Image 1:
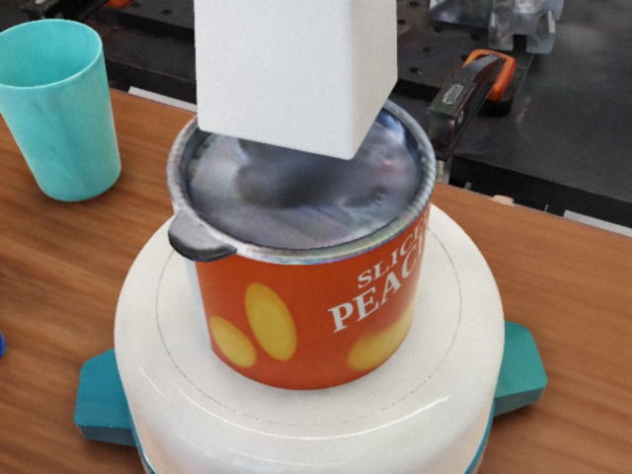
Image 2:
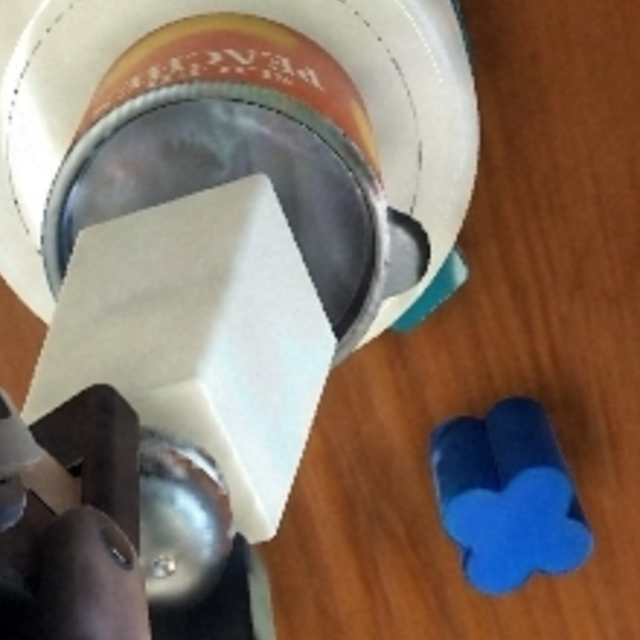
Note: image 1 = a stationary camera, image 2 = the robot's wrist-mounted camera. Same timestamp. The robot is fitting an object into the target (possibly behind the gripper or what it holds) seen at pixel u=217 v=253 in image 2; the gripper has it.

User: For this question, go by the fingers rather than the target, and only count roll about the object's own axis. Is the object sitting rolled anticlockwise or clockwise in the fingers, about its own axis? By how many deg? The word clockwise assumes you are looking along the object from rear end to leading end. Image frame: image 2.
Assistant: 13.7° clockwise

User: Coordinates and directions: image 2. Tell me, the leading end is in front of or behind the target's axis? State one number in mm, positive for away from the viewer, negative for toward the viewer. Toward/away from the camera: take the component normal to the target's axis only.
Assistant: -0.1

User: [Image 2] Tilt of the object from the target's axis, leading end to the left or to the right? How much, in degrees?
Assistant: 4.4° right

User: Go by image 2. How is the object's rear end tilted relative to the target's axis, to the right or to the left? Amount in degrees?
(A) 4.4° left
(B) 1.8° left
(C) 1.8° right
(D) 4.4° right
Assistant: A

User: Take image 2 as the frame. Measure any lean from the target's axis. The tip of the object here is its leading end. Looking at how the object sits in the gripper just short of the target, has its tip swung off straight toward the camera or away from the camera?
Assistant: Its tip has swung 5.2° toward the camera.

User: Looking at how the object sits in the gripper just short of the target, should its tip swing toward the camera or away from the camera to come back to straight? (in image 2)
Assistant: Its tip should swing 5.2° away from the camera.
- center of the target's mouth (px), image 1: (301,158)
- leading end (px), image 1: (302,106)
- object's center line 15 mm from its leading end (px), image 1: (300,44)
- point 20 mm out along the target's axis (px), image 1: (299,89)
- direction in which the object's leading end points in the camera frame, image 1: [0.01, 0.76, 0.65]
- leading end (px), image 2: (210,286)
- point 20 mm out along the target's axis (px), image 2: (212,298)
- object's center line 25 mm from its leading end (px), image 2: (188,361)
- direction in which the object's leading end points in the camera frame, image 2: [0.07, -0.53, 0.85]
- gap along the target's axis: 15.2 mm
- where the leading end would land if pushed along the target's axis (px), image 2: (215,253)
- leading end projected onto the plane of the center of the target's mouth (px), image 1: (303,157)
